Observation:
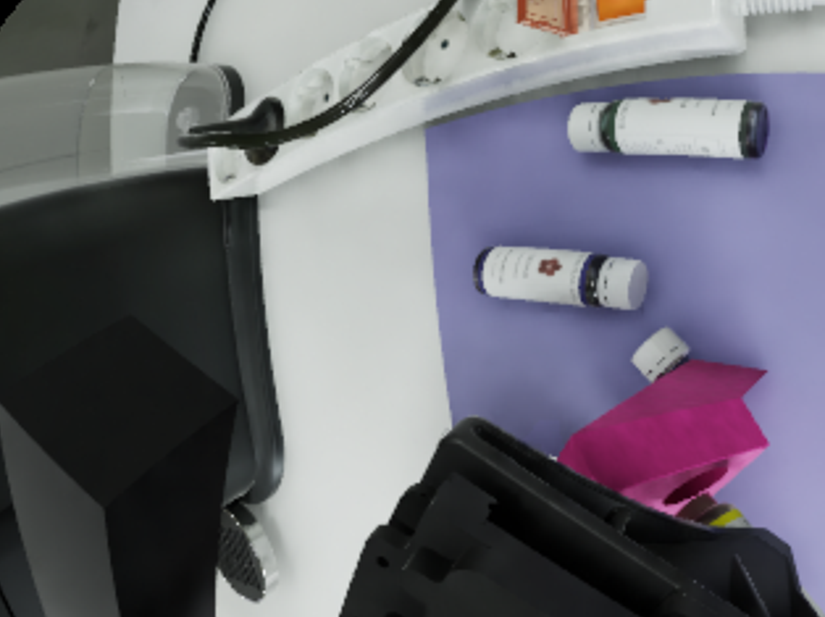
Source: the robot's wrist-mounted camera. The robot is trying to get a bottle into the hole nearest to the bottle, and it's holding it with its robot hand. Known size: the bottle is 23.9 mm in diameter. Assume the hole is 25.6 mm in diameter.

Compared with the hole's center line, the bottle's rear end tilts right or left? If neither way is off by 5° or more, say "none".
right

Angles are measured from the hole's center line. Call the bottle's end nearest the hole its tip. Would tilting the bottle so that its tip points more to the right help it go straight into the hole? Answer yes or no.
yes

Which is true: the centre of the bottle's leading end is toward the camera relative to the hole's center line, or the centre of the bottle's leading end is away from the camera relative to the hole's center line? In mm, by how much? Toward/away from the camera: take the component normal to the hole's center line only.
Unclear from this view: probably between 19 mm toward and 2 mm toward. A closer look or another angle would help.

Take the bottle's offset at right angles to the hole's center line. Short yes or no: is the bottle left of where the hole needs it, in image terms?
Yes

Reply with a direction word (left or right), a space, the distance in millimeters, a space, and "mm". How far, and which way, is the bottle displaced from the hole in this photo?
left 5 mm
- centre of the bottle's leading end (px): [690, 507]
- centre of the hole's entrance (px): [695, 486]
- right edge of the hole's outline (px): [728, 468]
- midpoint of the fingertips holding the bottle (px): [749, 561]
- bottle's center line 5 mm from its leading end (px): [699, 519]
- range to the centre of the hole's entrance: 21.2 cm
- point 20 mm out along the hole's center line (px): [724, 536]
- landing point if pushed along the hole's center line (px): [680, 490]
